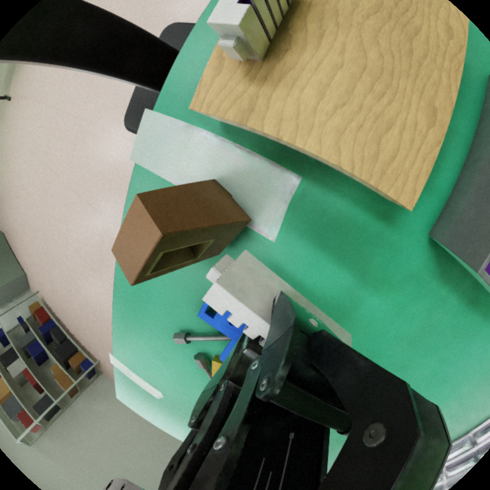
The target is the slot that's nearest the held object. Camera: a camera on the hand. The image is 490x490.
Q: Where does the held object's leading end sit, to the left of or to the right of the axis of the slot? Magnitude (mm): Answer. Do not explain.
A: 11 mm right
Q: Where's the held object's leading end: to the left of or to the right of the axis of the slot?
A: Right
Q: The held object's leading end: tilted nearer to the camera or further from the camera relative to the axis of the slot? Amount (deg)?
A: 4 degrees nearer
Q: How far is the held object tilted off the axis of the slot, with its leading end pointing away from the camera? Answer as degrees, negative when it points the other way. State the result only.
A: -4
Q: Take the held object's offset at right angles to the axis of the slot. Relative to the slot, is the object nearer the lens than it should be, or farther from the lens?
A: Nearer
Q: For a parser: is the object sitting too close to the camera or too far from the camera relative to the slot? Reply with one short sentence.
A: It is too close to the camera.
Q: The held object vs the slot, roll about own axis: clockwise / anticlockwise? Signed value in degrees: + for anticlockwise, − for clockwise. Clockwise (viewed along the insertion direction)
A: 5
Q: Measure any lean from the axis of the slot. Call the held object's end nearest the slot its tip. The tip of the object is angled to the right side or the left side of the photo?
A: It is angled to the left side.
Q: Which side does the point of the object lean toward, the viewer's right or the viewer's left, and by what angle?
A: The viewer's left, 13°
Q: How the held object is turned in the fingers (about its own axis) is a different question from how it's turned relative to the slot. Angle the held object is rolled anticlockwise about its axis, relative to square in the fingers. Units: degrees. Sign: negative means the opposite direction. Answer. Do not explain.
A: 8
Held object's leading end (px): (216, 264)
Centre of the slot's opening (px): (182, 255)
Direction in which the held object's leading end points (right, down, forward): [-0.78, -0.63, 0.06]
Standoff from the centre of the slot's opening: 15 mm
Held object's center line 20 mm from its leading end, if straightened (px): (241, 297)
